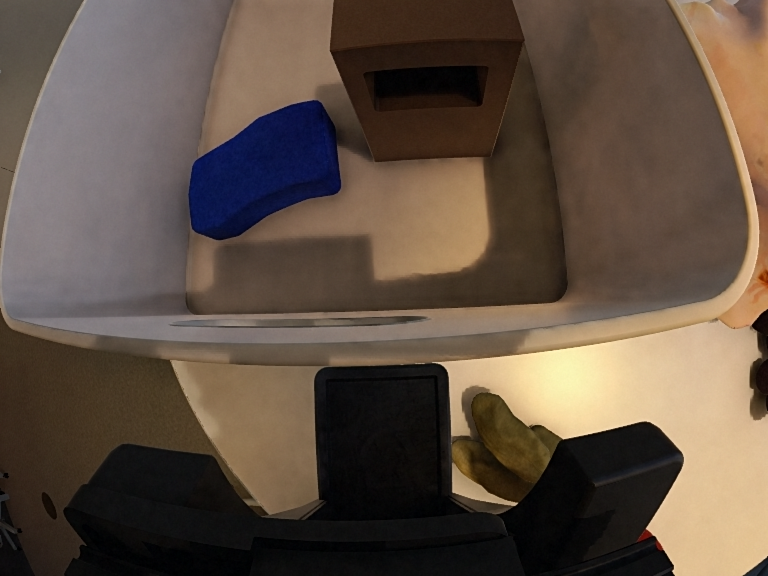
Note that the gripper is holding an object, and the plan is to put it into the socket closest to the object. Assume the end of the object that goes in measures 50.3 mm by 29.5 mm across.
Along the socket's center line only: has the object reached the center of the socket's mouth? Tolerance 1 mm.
No
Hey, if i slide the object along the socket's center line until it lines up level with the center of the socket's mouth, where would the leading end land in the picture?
(376, 93)
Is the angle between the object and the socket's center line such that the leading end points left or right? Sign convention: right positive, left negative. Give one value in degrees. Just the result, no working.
-2
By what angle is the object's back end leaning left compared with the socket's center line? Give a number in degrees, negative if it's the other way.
-2
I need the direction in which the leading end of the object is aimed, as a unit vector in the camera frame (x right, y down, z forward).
[-0.04, -0.97, 0.26]
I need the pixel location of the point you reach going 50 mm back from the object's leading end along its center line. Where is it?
(386, 486)
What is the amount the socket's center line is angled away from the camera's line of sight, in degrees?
54°
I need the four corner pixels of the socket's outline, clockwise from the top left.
(362, 72), (489, 65), (481, 106), (375, 112)
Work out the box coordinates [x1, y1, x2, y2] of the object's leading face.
[318, 361, 444, 369]
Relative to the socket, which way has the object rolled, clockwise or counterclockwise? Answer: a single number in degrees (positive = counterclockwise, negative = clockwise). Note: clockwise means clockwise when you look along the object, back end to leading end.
-9
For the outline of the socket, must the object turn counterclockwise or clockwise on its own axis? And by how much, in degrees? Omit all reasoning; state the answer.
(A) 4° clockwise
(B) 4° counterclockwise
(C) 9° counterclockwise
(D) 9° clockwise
C
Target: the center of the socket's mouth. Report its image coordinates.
(427, 89)
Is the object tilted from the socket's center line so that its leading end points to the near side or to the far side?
Far side
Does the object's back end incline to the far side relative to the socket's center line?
No
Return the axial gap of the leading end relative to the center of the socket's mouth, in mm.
125.0 mm
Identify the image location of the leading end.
(381, 366)
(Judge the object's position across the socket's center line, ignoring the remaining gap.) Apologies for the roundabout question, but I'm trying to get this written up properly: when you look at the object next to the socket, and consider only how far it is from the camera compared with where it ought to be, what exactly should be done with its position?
Move it closer to the camera
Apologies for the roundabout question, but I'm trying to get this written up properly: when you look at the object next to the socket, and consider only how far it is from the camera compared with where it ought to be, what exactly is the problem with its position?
It's too far from the camera
